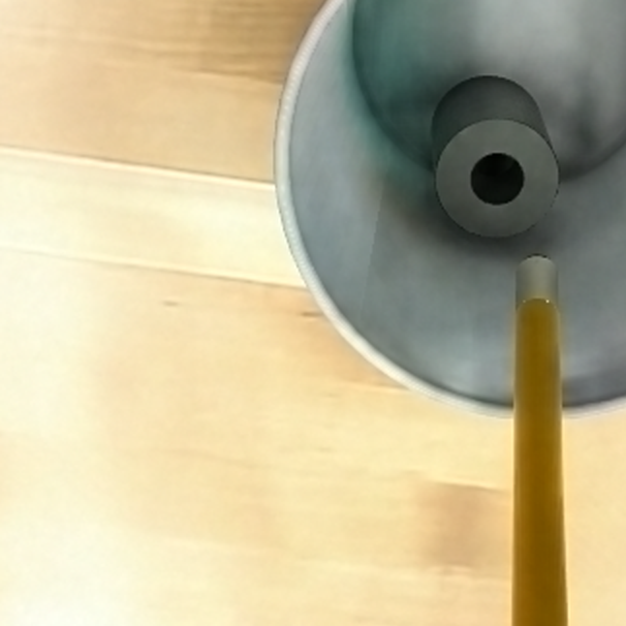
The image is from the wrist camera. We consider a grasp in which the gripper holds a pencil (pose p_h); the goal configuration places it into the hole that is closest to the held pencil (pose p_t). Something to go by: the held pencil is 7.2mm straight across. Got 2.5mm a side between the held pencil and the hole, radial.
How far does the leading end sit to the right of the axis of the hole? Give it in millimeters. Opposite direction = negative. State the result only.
3.7

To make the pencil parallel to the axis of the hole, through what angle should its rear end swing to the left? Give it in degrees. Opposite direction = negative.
-7

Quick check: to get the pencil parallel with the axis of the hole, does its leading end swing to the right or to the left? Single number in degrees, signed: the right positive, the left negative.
-7

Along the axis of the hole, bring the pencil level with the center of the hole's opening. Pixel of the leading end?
(505, 141)

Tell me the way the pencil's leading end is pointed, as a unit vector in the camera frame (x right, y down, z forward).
[0.02, -0.54, 0.84]

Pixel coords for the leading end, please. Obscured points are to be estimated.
(537, 267)

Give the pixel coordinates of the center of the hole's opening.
(497, 179)

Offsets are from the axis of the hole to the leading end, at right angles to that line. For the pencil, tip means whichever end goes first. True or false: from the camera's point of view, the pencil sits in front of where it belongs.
True

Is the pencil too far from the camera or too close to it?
Too close to the camera, by 8.0 mm.

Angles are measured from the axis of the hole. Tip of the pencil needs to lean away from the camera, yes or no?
Yes

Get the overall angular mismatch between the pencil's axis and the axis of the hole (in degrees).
13°
